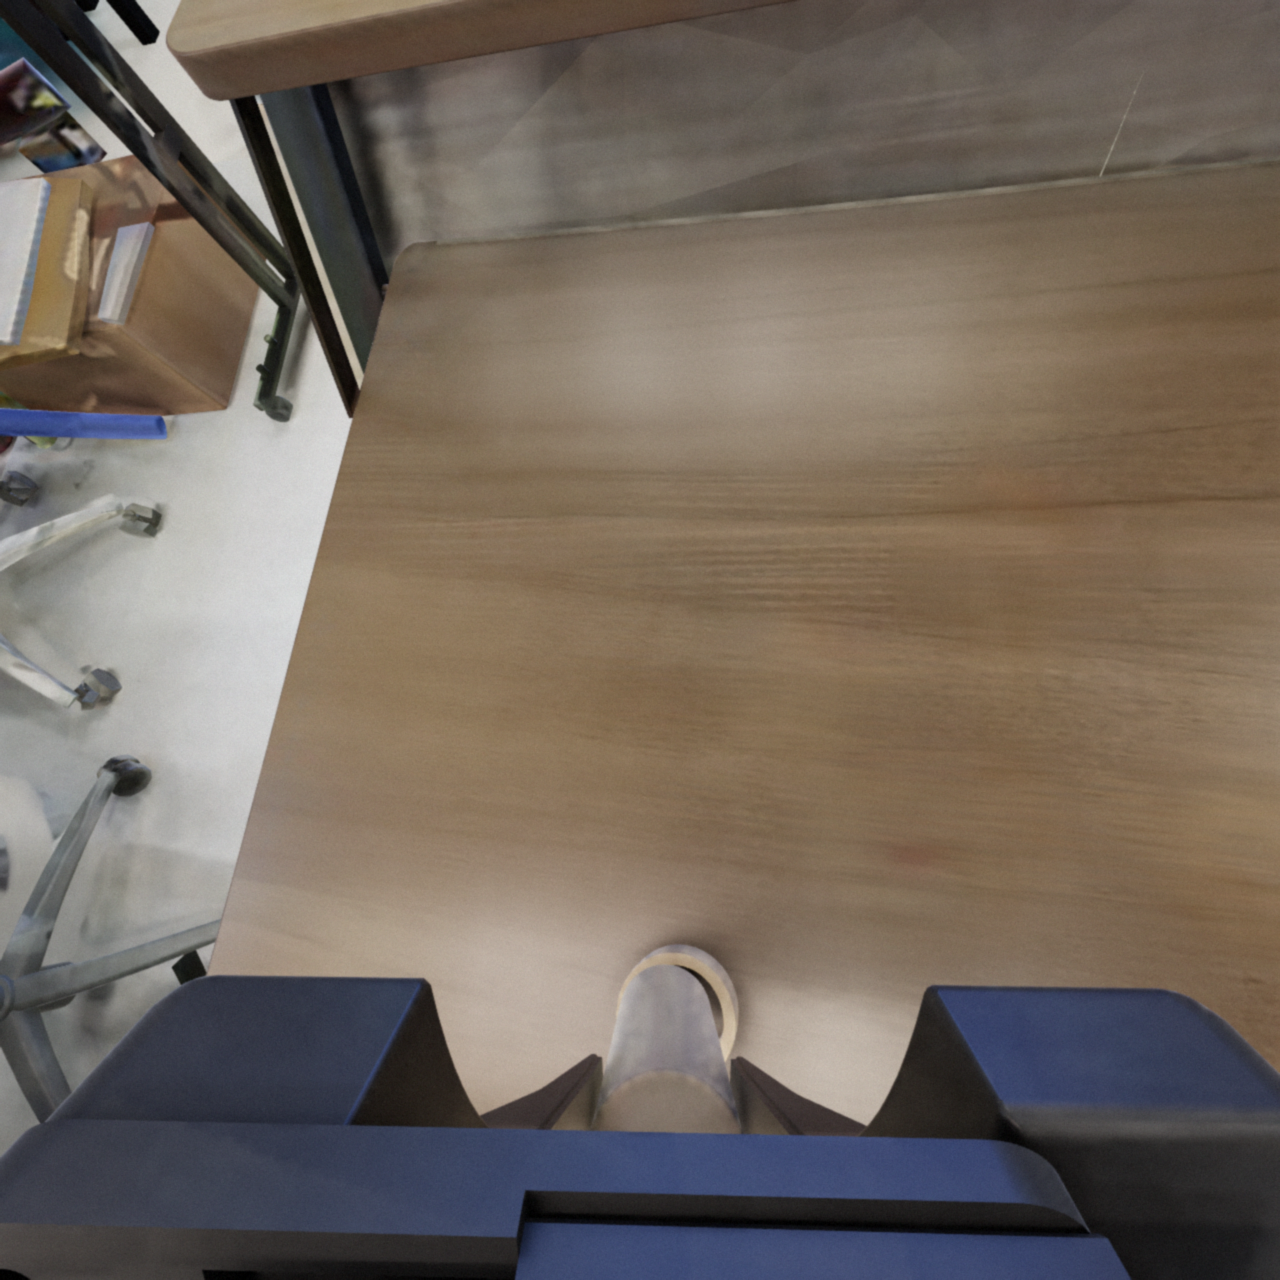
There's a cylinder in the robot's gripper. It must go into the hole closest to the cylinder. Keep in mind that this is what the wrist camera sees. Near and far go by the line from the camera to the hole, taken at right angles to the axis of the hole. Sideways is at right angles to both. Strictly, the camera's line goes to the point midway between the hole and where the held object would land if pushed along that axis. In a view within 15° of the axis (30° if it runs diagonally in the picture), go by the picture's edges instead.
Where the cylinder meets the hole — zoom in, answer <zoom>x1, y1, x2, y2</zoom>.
<zoom>440, 880, 790, 1230</zoom>
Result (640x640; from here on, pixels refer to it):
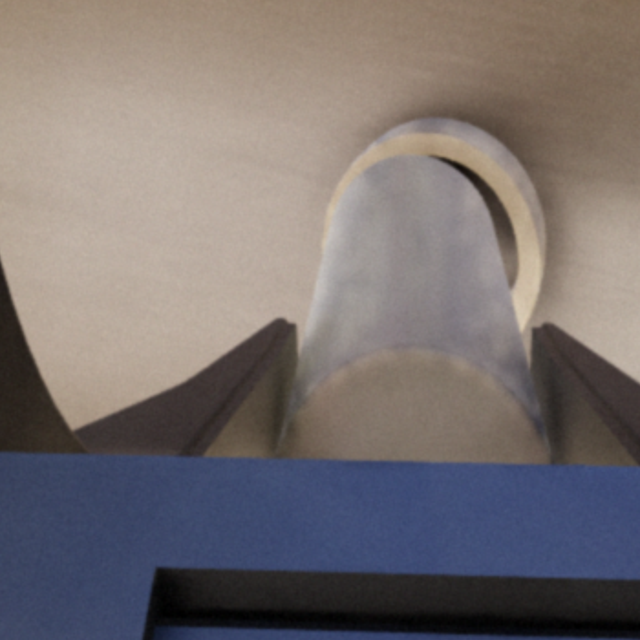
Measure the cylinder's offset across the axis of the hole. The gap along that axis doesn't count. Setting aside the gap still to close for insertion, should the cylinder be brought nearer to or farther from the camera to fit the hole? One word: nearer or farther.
farther
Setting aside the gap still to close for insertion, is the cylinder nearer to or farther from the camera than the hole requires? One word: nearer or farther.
nearer
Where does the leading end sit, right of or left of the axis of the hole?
Left
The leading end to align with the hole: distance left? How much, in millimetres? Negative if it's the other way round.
-3.2
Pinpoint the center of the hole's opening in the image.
(428, 253)
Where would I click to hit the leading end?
(411, 245)
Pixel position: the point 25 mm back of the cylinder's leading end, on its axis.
(412, 295)
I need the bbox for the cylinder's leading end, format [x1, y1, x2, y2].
[327, 153, 496, 342]
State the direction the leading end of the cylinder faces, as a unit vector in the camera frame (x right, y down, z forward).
[0.03, 0.27, 0.96]
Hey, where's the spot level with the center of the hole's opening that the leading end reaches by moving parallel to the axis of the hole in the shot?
(423, 225)
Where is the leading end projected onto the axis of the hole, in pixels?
(417, 275)
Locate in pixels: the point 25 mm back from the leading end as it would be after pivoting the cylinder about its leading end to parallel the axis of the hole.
(383, 293)
